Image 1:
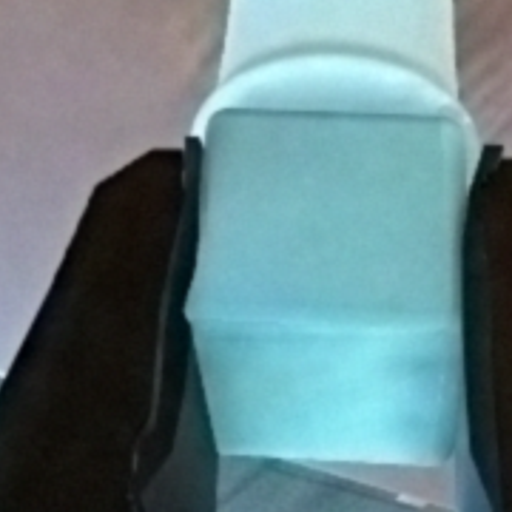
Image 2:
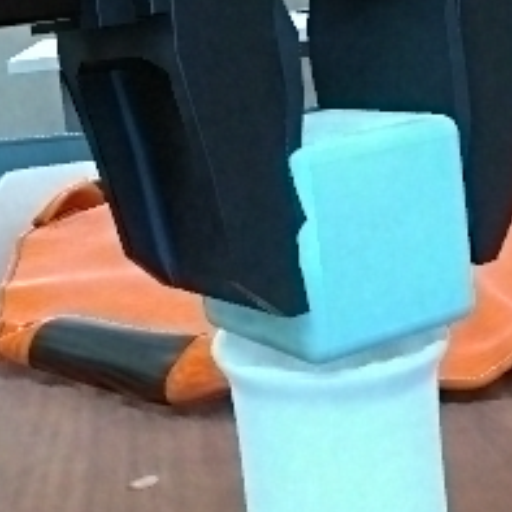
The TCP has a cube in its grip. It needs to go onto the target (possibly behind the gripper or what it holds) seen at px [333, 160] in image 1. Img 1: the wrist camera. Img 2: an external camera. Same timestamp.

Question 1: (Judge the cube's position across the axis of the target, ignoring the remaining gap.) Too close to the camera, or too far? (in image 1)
Too far.
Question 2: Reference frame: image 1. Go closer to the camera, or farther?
Closer.
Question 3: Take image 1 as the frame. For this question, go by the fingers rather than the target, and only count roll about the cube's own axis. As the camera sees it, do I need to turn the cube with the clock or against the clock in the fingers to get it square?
against
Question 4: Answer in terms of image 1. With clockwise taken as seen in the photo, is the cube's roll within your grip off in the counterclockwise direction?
No
